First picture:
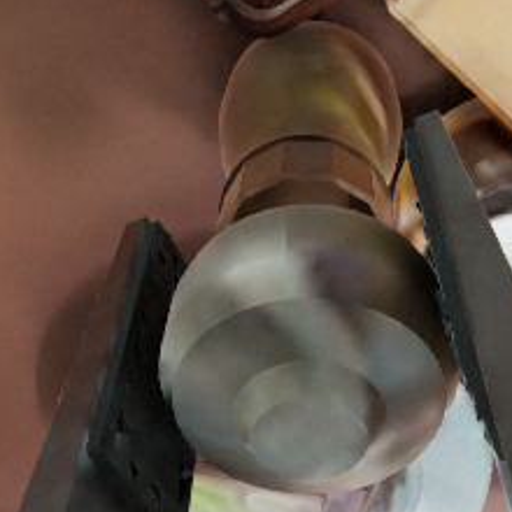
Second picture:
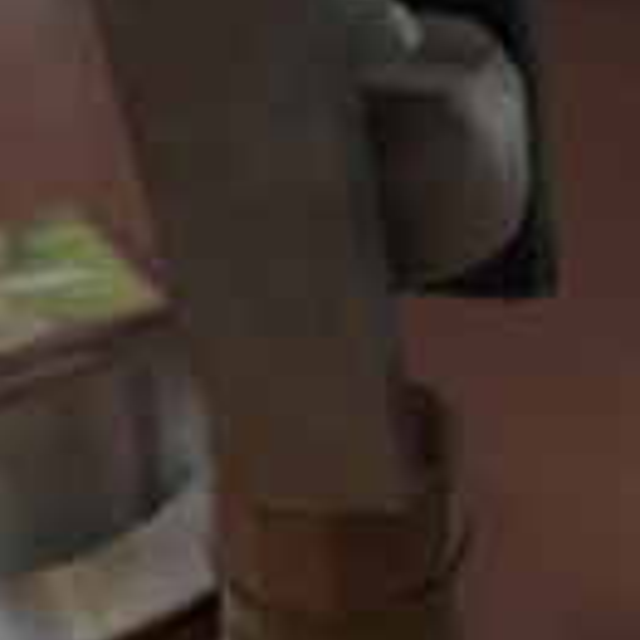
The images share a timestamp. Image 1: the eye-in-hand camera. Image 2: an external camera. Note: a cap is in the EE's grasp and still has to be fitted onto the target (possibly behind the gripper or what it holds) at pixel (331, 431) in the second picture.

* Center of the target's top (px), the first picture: (304, 257)
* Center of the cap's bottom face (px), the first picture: (309, 316)
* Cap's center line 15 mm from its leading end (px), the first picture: (309, 382)
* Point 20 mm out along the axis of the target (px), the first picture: (302, 310)
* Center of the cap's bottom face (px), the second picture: (354, 225)
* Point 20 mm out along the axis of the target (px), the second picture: (322, 305)
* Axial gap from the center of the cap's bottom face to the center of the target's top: 35 mm
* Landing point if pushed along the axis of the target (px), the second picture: (365, 459)
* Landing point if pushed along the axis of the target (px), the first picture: (312, 220)
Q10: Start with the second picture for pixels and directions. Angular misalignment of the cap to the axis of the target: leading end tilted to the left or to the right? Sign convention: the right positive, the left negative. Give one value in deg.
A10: +4
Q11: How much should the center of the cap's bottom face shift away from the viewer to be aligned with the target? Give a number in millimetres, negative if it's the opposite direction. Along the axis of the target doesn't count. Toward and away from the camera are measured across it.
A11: +7
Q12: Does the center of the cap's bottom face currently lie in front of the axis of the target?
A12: Yes
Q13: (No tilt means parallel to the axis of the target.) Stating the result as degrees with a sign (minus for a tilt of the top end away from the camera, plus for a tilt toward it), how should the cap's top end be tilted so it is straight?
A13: +4°
